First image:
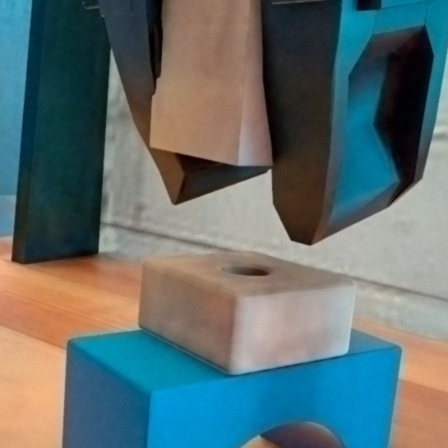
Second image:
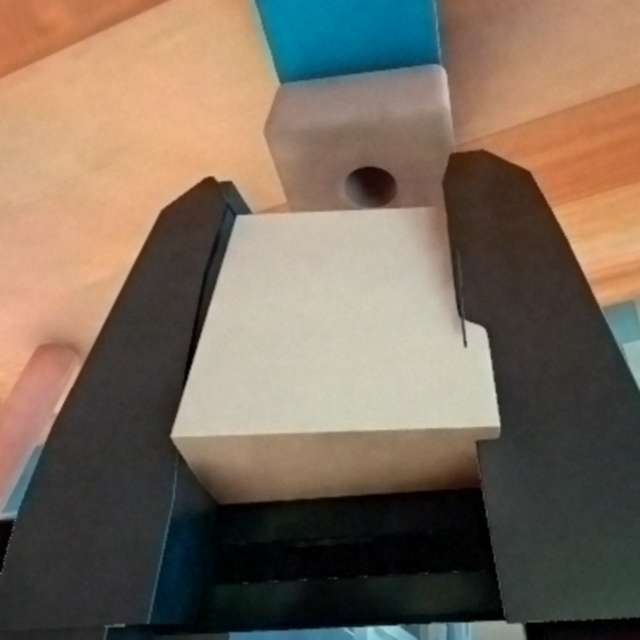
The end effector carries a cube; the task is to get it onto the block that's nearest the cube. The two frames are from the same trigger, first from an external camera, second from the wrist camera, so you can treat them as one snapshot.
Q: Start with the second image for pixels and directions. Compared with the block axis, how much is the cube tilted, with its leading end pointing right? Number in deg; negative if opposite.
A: -1

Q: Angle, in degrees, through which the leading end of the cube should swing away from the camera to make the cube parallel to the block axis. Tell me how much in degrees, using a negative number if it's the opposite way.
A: 1

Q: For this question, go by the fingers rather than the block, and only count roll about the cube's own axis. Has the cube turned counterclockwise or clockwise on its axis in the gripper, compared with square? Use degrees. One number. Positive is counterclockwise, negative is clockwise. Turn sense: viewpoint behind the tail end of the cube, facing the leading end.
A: -6

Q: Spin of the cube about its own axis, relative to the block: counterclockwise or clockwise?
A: Clockwise

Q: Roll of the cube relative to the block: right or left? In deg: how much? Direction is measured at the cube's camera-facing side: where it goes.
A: Right, 6°

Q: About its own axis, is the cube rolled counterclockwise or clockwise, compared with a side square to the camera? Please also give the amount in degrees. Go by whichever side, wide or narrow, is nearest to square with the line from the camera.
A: Counterclockwise, 7°

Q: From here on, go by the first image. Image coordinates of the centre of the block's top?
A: [247, 268]

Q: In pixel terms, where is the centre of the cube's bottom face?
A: [257, 156]

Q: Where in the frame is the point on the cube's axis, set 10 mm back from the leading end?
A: [261, 99]

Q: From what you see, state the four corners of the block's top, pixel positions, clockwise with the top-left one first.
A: [137, 256], [253, 249], [362, 281], [238, 294]

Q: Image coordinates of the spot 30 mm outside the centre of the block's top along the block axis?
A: [262, 104]

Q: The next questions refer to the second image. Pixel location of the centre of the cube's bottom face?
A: [362, 282]

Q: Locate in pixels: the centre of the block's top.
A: [369, 187]

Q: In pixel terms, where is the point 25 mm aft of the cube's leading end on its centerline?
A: [352, 462]

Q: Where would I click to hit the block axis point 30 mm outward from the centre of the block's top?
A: [357, 336]

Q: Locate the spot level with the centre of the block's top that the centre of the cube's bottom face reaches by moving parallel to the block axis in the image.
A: [369, 188]

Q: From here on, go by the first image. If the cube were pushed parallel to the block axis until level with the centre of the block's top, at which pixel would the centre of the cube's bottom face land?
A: [246, 268]
